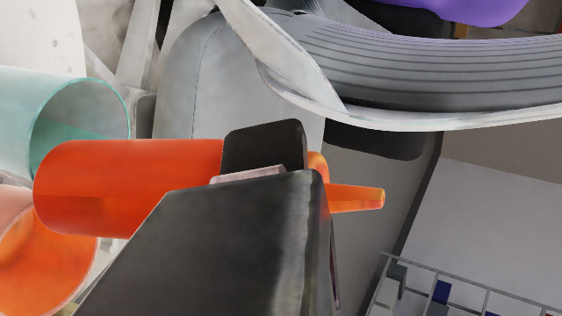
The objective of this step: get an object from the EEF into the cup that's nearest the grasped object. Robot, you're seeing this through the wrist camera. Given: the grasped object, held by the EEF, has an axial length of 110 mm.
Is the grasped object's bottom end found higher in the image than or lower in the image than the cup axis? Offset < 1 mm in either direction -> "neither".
Lower
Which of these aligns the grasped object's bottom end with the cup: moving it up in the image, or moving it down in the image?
Up
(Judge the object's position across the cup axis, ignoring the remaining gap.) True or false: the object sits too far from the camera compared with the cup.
False
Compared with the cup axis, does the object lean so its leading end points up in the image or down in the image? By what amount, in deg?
Down, 9°
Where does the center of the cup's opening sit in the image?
[84, 142]
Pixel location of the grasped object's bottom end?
[71, 186]
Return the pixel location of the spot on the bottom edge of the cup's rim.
[60, 202]
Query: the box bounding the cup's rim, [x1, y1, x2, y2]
[29, 80, 128, 202]
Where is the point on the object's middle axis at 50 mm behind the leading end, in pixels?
[189, 203]
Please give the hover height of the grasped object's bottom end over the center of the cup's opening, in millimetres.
3.4 mm
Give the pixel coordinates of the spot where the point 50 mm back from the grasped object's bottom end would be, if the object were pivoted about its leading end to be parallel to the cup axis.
[183, 227]
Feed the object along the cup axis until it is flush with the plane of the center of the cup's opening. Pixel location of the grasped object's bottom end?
[64, 184]
